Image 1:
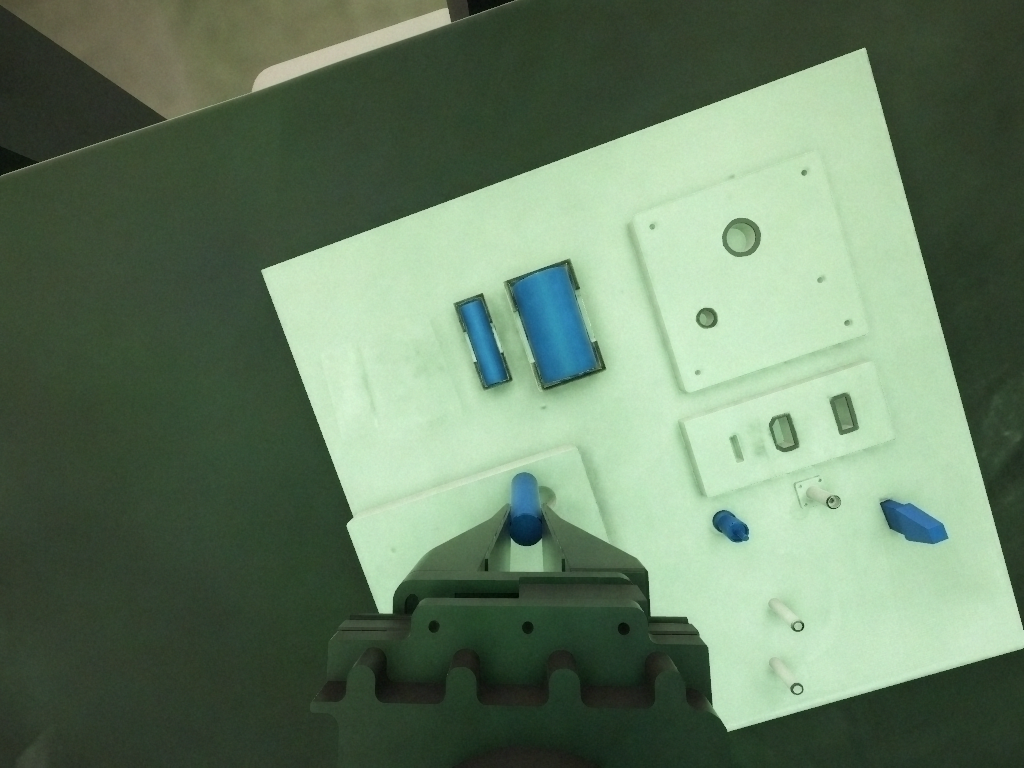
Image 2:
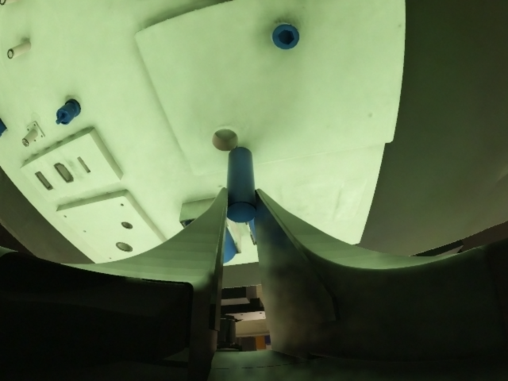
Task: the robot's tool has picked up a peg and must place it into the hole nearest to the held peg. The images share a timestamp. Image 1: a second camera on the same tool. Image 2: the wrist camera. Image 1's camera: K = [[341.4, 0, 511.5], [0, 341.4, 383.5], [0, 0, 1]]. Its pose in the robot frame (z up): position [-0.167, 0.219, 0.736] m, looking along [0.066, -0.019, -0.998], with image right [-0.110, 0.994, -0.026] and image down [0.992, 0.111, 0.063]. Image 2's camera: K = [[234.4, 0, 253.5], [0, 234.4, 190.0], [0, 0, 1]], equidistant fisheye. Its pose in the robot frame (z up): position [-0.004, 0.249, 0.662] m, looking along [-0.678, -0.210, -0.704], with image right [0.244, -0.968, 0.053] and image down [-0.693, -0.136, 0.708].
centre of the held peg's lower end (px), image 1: x=524, y=484

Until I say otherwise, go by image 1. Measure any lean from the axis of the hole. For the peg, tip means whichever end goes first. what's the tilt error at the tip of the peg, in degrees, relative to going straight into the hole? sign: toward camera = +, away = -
+3°

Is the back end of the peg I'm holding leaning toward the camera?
No.
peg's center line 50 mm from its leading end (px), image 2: x=241, y=213
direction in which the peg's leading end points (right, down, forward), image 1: [0.02, -0.11, 0.99]
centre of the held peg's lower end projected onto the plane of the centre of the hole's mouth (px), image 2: x=240, y=154
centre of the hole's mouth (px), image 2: x=225, y=140

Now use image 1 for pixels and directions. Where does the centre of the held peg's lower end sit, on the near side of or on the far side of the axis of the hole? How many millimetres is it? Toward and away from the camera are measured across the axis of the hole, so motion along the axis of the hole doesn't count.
near side, 11.1 mm
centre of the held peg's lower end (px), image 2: x=240, y=156
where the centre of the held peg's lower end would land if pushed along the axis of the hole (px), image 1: x=524, y=483
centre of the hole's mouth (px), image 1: x=542, y=499
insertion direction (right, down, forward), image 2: [-0.05, -0.71, 0.70]
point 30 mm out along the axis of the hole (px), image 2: x=222, y=170
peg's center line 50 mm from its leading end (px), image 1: x=526, y=530
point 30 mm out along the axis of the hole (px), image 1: x=545, y=523

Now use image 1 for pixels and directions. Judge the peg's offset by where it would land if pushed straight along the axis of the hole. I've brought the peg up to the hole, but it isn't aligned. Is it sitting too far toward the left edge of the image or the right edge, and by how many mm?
The left edge, 9.8 mm

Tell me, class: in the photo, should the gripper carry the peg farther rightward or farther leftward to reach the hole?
It should carry it farther rightward.

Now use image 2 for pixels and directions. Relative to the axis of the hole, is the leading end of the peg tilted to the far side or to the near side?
far side

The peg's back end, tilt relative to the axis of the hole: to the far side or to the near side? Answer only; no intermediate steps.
near side

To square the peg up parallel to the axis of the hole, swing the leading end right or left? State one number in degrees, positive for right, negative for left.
0
